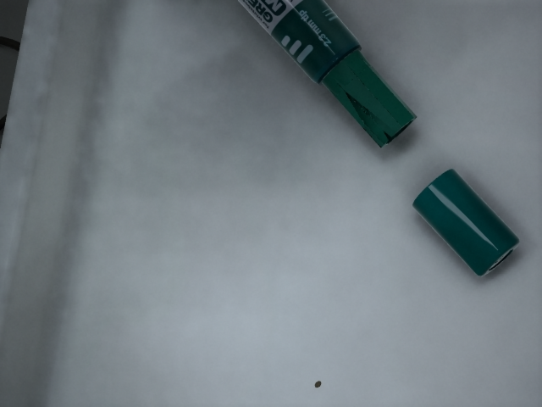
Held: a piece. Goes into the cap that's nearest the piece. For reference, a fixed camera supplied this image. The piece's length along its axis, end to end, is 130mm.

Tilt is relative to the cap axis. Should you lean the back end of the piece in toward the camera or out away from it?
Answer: away

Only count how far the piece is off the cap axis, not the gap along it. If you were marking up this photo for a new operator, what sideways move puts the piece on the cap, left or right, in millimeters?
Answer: Left, 4 mm

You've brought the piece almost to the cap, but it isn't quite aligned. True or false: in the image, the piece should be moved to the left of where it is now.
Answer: True

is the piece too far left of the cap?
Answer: no
